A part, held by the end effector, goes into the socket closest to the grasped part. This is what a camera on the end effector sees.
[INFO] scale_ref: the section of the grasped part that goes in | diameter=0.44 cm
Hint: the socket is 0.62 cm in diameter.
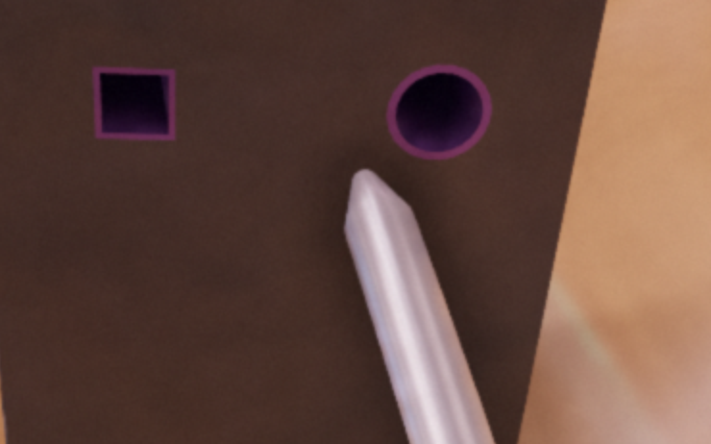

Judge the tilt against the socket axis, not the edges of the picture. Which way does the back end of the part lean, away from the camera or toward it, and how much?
Away from the camera, 8 degrees.
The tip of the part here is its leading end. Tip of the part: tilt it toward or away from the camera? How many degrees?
Away, 8°
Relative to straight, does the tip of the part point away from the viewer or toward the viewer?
toward
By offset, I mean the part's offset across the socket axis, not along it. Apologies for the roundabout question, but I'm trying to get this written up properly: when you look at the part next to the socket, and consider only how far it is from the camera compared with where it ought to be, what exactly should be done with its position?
Move it farther from the camera
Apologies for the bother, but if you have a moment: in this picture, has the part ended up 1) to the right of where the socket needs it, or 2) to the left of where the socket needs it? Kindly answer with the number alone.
2
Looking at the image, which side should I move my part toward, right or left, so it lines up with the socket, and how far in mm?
Right, 6 mm
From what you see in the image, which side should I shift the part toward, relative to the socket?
The right
